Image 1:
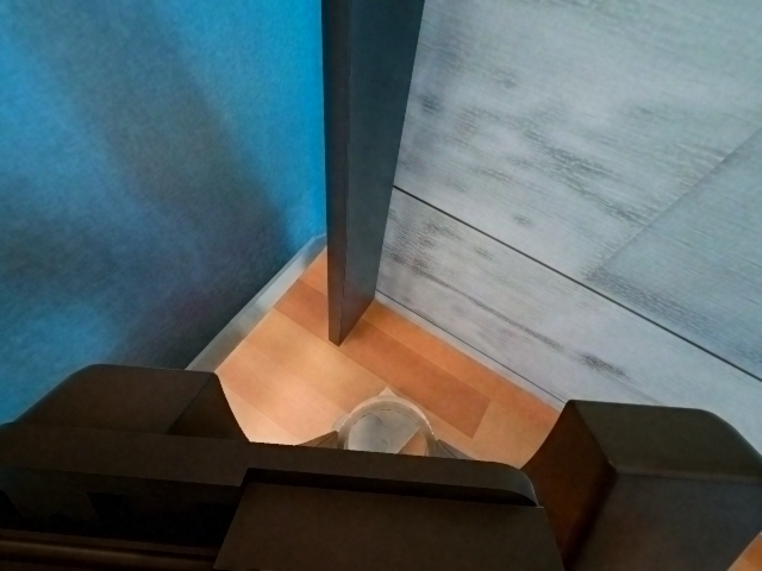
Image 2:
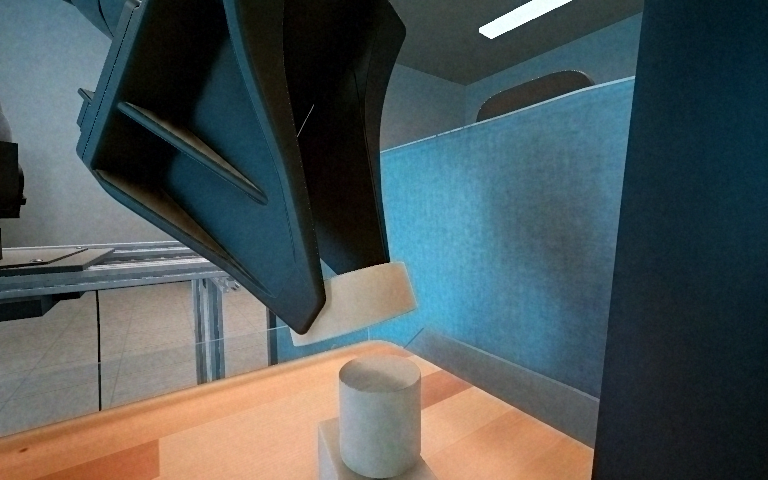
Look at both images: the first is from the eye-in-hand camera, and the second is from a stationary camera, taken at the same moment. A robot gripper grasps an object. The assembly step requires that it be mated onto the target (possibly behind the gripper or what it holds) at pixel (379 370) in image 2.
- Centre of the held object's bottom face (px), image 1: [386, 443]
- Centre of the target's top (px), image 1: [358, 441]
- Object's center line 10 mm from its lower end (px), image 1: [386, 450]
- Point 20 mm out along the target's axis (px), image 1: [360, 436]
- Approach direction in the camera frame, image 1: [-0.08, 0.47, 0.88]
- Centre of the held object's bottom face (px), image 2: [357, 325]
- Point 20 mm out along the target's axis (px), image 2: [379, 314]
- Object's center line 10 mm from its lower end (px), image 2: [349, 295]
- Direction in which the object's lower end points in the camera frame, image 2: [0.29, 0.94, -0.17]
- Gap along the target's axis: 19 mm
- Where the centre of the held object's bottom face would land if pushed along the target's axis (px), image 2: [358, 384]
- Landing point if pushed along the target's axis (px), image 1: [382, 447]

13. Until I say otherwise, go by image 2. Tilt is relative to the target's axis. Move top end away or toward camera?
toward

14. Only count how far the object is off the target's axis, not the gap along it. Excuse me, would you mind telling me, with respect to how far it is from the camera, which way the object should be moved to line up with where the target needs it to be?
Farther from the camera

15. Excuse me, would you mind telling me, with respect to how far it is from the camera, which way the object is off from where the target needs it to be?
Too near the camera

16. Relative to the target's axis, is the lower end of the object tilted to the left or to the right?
Right

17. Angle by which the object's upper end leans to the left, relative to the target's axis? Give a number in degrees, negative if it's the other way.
16
